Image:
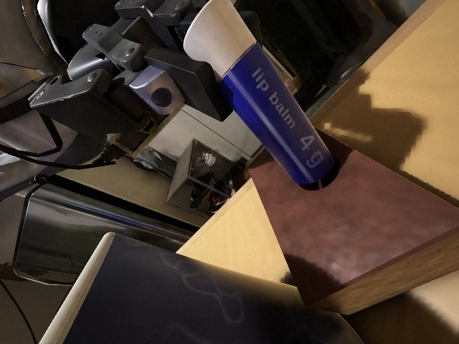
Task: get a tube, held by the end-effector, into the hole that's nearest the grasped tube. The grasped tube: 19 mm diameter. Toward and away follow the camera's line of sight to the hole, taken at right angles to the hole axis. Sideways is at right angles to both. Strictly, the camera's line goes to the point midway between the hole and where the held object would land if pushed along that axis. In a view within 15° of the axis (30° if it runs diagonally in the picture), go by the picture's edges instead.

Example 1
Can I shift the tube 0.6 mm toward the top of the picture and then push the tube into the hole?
No. Tilt the tube's top 10.5° toward the bottom of the picture and 8.9° to the near side, pivoting on its lower end. Then make that move, and slide it straight in.
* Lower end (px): x=311, y=168
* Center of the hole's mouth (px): x=315, y=170
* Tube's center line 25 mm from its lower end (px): x=280, y=126
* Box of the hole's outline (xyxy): [296, 151, 340, 190]
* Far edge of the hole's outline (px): x=303, y=160
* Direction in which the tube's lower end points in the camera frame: [0.67, 0.66, 0.34]
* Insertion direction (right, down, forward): [0.78, 0.46, 0.42]
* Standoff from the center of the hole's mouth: 2.9 mm
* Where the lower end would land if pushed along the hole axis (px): x=315, y=171
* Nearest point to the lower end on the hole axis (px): x=312, y=167
